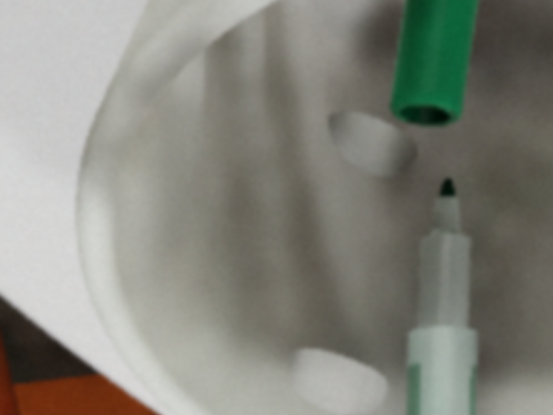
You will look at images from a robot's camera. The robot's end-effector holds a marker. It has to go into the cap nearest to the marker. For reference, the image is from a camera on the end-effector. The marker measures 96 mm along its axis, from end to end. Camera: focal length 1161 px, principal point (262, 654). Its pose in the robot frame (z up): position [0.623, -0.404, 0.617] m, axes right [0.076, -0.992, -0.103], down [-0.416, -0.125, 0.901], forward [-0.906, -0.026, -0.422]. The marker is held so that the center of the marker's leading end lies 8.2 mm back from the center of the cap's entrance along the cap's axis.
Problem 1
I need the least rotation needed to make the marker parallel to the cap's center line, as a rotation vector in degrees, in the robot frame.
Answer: [-5, -2, -3]

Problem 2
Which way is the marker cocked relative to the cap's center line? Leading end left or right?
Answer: Left

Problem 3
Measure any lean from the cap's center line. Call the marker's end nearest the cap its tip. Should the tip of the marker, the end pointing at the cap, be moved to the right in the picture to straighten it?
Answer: Yes

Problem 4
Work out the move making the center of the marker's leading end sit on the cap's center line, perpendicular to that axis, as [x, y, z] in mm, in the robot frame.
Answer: [-0.5, 4.4, -0.3]

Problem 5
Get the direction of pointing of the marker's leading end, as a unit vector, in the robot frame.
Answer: [0.50, 0.11, -0.86]

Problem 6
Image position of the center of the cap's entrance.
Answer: (425, 114)

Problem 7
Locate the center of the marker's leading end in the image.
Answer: (447, 177)

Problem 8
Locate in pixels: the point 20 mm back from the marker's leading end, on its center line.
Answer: (443, 322)

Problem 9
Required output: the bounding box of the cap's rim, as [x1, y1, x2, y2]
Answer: [400, 105, 450, 123]

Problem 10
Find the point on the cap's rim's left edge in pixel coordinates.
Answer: (399, 112)

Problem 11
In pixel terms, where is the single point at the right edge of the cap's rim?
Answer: (450, 117)

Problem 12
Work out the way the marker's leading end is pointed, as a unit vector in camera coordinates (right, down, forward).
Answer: [0.02, -1.00, -0.09]

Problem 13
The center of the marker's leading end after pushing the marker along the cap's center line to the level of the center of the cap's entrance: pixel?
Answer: (456, 117)

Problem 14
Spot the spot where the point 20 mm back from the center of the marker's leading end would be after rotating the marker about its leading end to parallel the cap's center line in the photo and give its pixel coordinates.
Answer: (427, 322)
